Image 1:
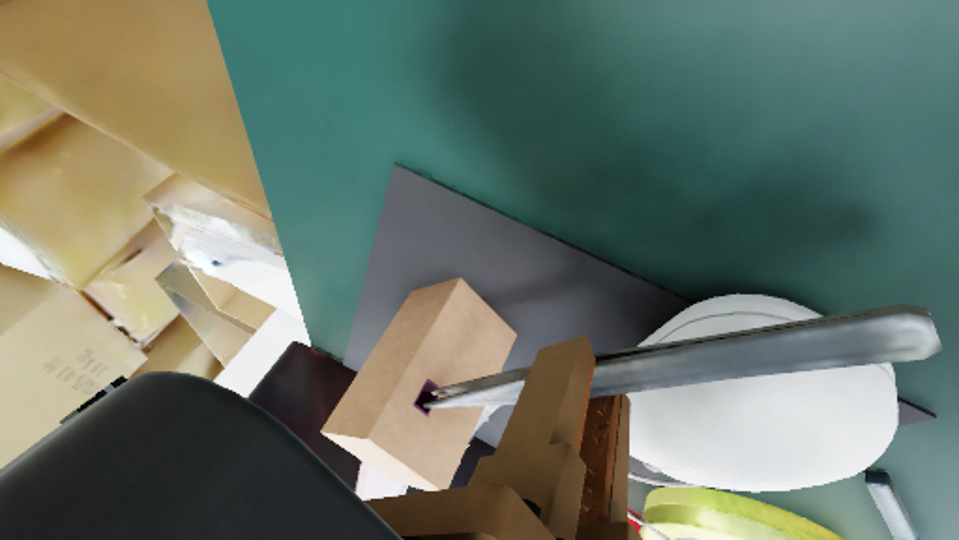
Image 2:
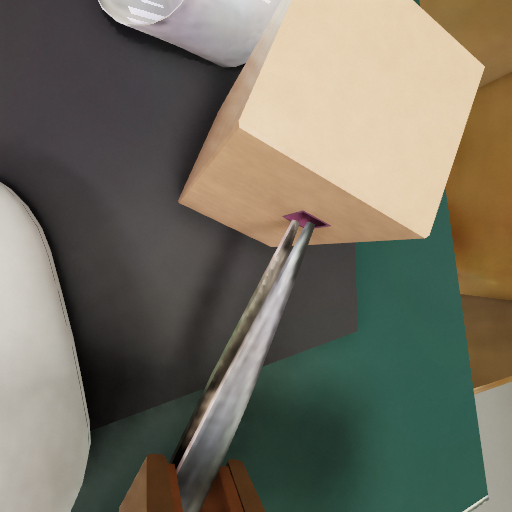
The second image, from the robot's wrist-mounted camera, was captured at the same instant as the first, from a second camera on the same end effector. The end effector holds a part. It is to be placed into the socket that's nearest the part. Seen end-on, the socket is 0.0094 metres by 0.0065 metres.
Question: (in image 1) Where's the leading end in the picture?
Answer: (428, 398)
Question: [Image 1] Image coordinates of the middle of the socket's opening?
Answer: (427, 397)
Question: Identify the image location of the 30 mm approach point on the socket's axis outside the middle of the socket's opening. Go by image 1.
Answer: (483, 398)
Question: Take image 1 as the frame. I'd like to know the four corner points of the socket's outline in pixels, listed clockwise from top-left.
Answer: (427, 380), (439, 390), (427, 413), (414, 403)
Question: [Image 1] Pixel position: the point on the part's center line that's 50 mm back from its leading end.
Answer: (540, 382)
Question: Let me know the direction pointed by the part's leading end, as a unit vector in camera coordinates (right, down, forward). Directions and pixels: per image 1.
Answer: [-0.70, 0.27, 0.66]
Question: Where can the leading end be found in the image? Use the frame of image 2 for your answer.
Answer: (303, 221)
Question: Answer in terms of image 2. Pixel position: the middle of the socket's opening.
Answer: (304, 220)
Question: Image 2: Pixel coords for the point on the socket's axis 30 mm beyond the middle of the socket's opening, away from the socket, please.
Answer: (256, 345)
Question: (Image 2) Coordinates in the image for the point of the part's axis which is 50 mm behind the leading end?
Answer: (212, 424)
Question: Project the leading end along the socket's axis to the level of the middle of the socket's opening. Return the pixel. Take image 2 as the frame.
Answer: (304, 220)
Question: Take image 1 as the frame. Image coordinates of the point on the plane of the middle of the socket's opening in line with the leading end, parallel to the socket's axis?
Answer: (427, 398)
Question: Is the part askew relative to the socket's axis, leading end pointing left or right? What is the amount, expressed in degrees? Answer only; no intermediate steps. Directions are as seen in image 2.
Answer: Right, 3°
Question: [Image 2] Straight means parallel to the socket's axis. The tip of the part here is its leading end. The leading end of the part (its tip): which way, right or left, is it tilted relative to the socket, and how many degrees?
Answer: Right, 3°
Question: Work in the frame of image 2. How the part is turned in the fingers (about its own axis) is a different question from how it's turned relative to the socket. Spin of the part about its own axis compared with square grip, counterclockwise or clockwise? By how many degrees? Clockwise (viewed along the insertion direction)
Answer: Clockwise, 1°
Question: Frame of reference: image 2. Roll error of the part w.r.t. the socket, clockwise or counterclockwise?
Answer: Clockwise
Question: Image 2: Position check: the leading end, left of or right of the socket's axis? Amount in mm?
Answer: 0 mm
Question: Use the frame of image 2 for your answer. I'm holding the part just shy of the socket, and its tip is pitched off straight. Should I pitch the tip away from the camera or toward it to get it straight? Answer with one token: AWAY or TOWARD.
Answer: AWAY
